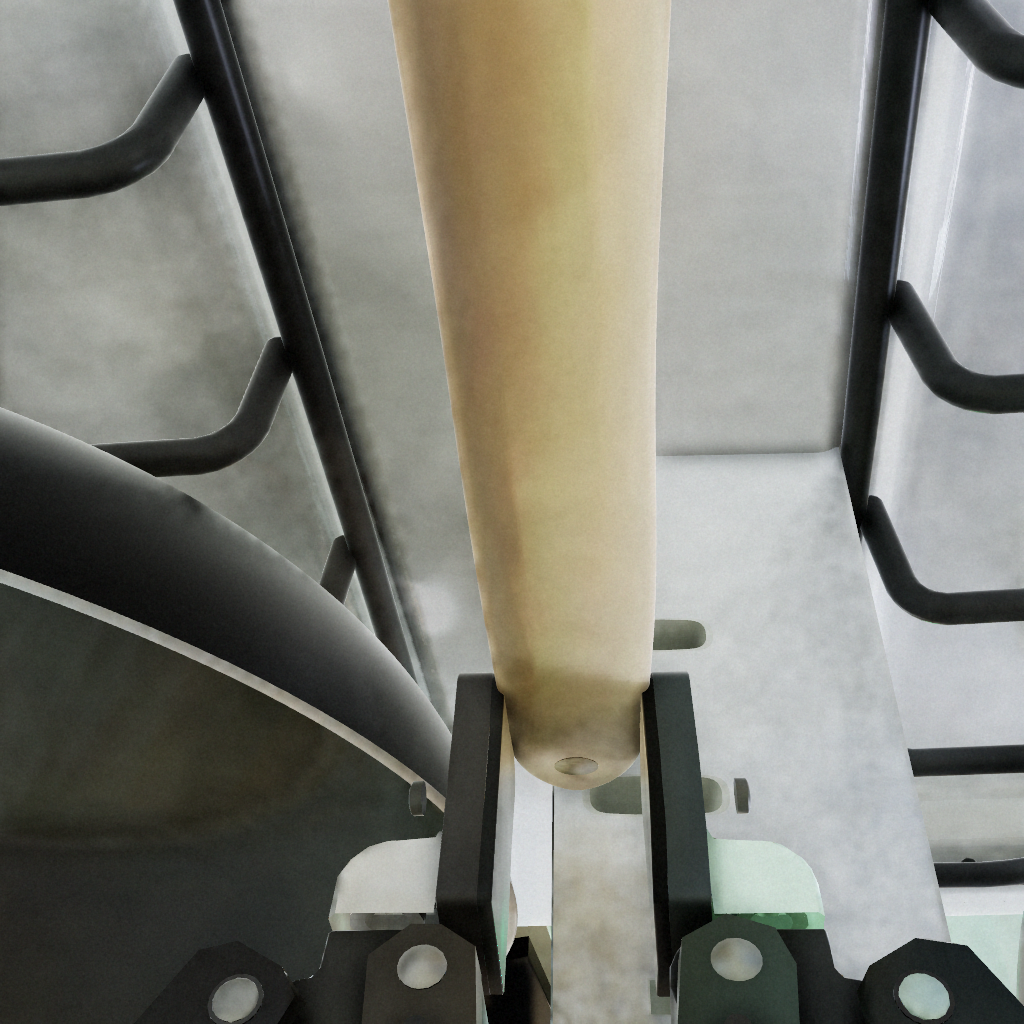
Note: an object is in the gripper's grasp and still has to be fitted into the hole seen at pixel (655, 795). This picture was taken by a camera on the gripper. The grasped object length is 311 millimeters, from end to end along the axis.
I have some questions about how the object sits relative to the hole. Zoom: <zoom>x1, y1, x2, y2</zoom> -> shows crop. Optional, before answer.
<zoom>340, 420, 880, 960</zoom>
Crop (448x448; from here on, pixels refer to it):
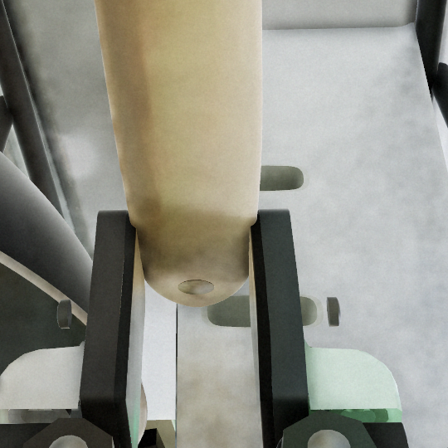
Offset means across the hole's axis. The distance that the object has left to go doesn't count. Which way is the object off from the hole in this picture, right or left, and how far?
Left, 12.3 mm
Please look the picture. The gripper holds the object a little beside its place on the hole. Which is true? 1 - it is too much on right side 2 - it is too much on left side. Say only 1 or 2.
2
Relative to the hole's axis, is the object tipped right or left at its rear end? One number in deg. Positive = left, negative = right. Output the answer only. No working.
+1
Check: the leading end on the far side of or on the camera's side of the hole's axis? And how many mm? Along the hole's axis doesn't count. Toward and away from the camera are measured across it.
camera's side, 3.7 mm
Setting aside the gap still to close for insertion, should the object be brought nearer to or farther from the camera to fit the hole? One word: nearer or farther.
farther
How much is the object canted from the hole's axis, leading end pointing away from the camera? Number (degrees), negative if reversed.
+9
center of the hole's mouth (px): (261,311)
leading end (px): (197,293)
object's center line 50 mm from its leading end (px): (185,156)
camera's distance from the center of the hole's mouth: 20.2 cm
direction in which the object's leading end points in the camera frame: [0.08, 0.57, 0.82]
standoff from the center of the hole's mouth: 12.1 mm
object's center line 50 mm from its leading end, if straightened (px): (190,115)
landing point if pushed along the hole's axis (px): (198,326)
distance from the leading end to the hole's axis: 12.8 mm
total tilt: 9°
